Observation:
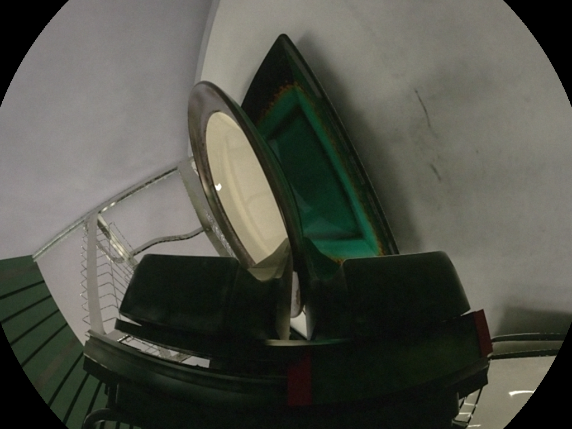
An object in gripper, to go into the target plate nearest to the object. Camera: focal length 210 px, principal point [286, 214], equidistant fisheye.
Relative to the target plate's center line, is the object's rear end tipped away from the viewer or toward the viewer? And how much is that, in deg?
Away, 1°
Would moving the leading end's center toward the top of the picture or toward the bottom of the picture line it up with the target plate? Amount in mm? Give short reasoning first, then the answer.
Leading end at [256, 196], target plate at [289, 197]
Gap along the axis ≈ 28.6 mm
Pushed straight in, it lands at [279, 184]
Its miss has a component of 16.1 px toward the top of the picture
Scale that way ≈ 0.99 px/mm
Offset = 16.1 / 0.99 = 16.3 mm
So: Down, 16.3 mm
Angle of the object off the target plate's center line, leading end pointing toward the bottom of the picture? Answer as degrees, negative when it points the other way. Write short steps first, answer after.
Leading end at [256, 196]
30 mm back along its center line: [228, 208]
If it were straight, that would be at [229, 210]
The difference has a component of 2.1 px toward the top of the picture
At about 1.08 px/mm, that's 2.1 / 1.08 = 1.9 mm
Its rear end leans asin(1.9 / 30) = 4° that way, so its leading end points toward the bottom of the picture
So: 4
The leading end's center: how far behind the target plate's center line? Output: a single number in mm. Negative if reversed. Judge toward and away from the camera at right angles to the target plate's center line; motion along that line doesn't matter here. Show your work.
Leading end at [256, 196], target plate at [289, 197]
Gap along the axis ≈ 28.6 mm
Pushed straight in, it lands at [279, 184]
Its miss has a component of 2.8 px away from the viewer
Scale that way ≈ 0.46 px/mm
Offset = 2.8 / 0.46 = 6.1 mm
So: 6.1
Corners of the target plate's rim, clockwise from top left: [288, 51], [399, 292], [289, 265], [229, 148]
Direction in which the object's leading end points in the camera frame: [0.82, -0.40, 0.42]
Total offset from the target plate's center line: 17.3 mm
